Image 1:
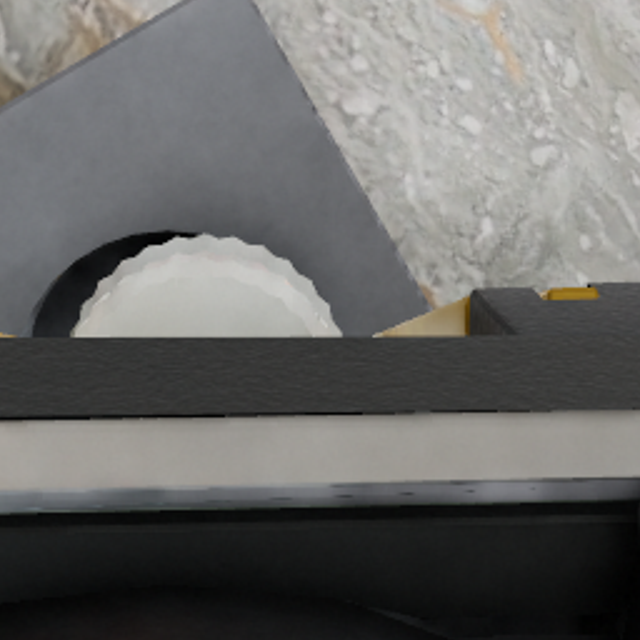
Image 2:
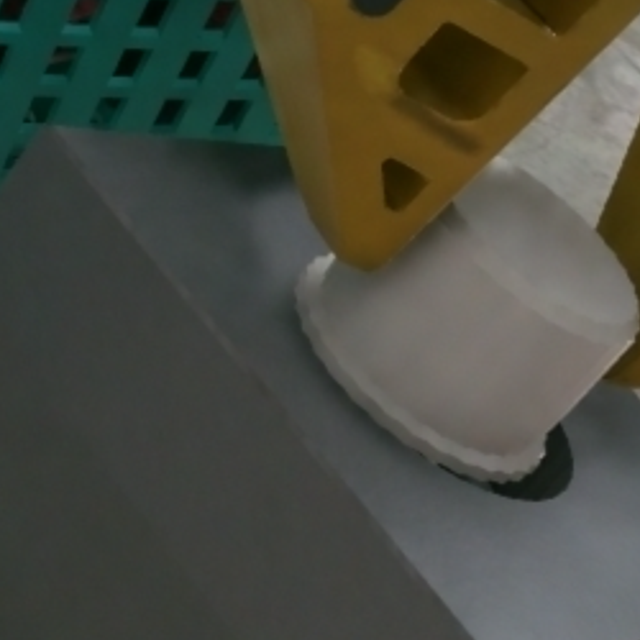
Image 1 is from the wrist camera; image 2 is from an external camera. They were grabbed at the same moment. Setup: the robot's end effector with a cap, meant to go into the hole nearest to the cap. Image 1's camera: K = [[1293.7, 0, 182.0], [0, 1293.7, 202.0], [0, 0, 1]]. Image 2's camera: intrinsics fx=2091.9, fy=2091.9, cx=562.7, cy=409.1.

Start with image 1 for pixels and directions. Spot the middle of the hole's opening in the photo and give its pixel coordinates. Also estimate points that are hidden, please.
(167, 385)
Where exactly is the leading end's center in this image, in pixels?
(205, 374)
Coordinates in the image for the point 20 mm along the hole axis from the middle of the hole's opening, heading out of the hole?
(162, 421)
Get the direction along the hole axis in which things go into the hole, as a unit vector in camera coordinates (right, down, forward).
[0.02, -0.04, 1.00]
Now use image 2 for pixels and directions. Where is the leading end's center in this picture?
(419, 370)
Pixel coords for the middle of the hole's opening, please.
(442, 380)
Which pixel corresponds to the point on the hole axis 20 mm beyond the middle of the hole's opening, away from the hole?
(552, 249)
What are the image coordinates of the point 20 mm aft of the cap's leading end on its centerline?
(533, 239)
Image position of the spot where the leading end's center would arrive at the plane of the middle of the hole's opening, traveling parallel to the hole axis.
(414, 375)
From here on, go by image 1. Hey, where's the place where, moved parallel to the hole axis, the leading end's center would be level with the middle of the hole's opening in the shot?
(205, 373)
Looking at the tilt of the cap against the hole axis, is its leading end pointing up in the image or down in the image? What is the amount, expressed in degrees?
Down, 1°
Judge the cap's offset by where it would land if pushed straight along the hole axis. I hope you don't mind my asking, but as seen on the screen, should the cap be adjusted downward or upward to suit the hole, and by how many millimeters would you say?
Downward, 1.5 mm
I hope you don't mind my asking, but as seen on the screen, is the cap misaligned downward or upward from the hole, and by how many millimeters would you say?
Upward, 1.5 mm
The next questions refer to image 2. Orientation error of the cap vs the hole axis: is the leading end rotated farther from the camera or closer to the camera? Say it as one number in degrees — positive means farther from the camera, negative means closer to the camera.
0
